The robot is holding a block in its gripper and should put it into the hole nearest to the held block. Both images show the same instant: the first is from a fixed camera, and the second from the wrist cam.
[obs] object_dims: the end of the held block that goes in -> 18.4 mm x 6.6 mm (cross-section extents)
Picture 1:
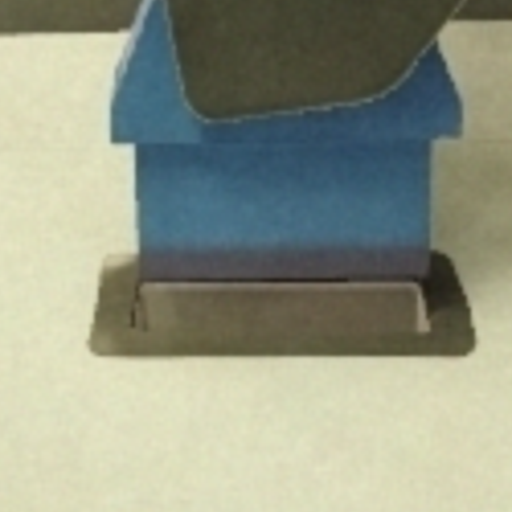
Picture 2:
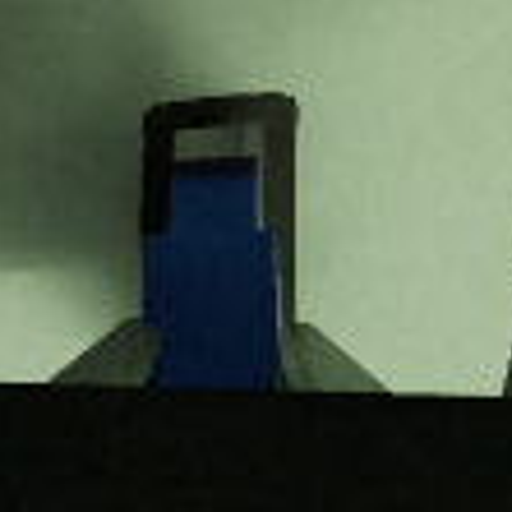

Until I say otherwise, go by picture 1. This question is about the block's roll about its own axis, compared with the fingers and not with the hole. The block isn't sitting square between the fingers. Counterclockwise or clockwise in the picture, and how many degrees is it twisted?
Counterclockwise, 5°

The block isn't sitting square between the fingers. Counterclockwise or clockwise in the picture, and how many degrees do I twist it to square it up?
Clockwise, 5°

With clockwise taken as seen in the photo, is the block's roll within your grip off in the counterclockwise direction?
Yes

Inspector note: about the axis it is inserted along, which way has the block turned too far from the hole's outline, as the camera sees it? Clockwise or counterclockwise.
counterclockwise

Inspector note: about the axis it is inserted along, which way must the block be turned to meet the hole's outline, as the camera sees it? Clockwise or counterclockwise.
clockwise

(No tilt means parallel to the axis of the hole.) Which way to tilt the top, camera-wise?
Toward the camera.

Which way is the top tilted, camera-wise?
Away from the camera.

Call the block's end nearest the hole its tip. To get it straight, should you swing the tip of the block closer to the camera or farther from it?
farther
